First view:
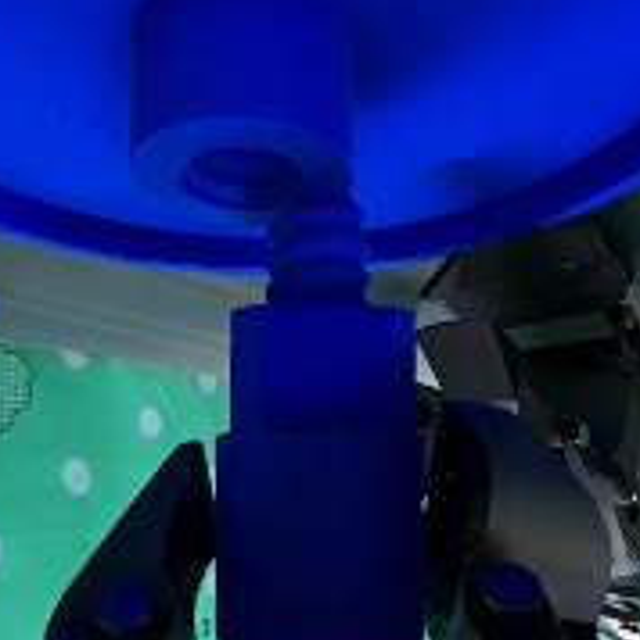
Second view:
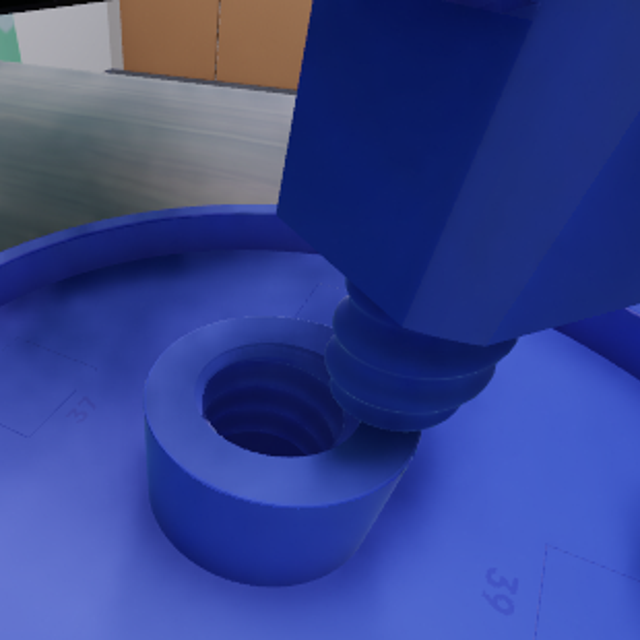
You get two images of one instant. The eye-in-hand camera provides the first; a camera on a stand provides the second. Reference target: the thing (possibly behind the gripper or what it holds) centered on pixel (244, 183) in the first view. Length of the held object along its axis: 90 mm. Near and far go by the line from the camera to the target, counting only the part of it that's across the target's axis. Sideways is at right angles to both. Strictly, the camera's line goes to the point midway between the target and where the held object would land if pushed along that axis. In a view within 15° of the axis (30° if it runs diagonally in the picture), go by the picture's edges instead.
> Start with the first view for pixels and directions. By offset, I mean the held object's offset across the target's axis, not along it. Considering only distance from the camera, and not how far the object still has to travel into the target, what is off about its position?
It is too far from the camera
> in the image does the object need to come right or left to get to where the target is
left
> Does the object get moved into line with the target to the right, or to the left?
left
